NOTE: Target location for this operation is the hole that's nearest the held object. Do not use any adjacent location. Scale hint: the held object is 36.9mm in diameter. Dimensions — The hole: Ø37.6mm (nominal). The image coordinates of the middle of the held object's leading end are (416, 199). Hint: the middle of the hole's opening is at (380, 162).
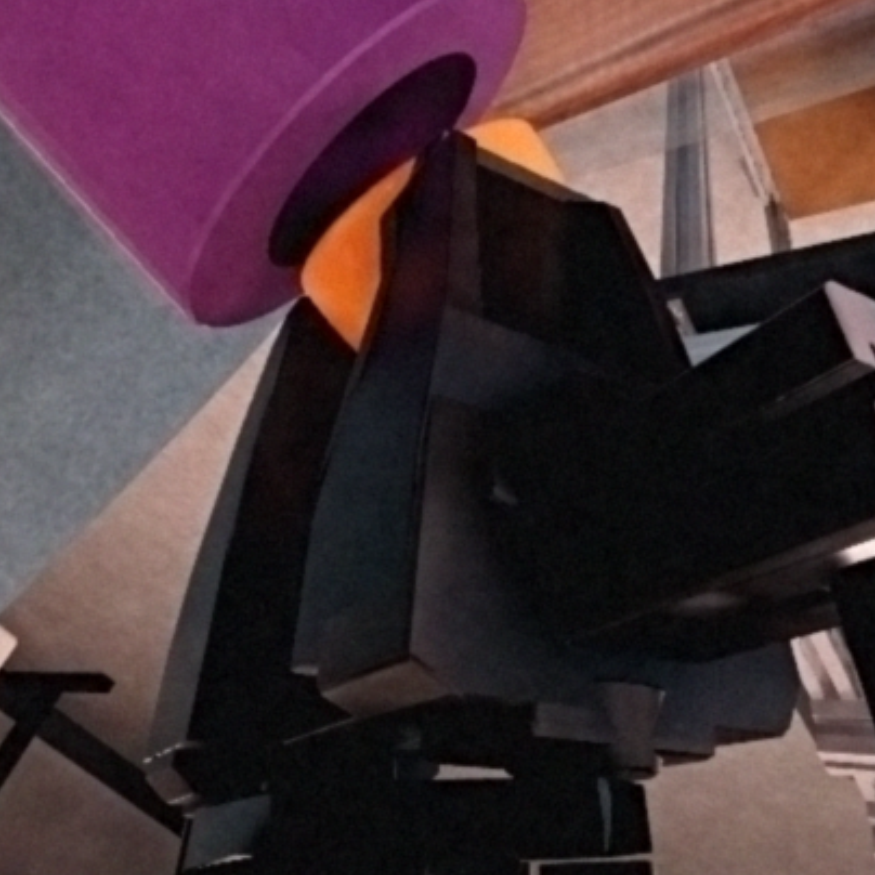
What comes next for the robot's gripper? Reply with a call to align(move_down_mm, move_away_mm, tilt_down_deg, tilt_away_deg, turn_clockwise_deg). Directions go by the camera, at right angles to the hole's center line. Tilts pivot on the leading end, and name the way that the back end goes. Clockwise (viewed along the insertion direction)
align(-0.4, -2.5, -10, 5, 0)
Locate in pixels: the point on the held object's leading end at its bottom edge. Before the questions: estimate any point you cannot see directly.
(308, 281)
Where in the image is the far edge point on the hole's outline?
(406, 186)
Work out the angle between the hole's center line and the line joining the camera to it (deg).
73
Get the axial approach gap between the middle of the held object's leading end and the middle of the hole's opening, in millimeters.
6
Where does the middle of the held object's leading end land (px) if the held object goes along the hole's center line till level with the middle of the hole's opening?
(383, 168)
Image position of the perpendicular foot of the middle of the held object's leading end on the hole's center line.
(415, 194)
